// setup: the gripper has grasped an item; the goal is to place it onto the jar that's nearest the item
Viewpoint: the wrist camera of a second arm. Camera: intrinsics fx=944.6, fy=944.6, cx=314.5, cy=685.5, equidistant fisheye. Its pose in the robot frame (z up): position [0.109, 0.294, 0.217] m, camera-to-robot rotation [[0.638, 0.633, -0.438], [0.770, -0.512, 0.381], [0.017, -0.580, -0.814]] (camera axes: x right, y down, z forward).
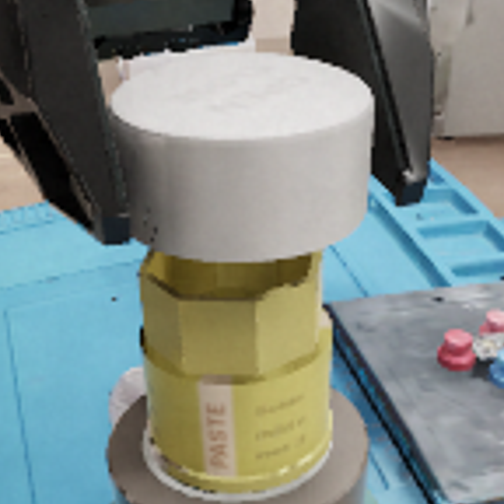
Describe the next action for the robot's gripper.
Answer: Move the item 1.8 mm left and 13.7 mm to the far side. Then push it straight on.
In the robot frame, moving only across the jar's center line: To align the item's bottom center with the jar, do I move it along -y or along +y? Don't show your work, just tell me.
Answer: +y
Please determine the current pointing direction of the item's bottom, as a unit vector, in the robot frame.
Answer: [-0.03, 0.01, -1.00]
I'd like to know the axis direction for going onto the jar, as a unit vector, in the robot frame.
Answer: [0.00, 0.00, -1.00]
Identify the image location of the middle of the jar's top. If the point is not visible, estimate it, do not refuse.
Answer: x=232, y=256
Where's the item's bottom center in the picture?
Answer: x=242, y=202
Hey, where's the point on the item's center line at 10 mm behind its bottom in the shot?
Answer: x=241, y=138
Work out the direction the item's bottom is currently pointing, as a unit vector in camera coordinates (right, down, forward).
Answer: [-0.03, 0.56, 0.83]
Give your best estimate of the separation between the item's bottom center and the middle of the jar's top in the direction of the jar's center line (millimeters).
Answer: 16.2 mm
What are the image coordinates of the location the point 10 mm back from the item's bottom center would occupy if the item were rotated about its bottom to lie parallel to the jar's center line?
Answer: x=240, y=137
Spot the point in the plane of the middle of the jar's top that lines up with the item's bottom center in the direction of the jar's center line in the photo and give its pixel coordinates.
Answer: x=245, y=298
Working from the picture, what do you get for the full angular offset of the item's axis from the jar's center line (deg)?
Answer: 2 degrees
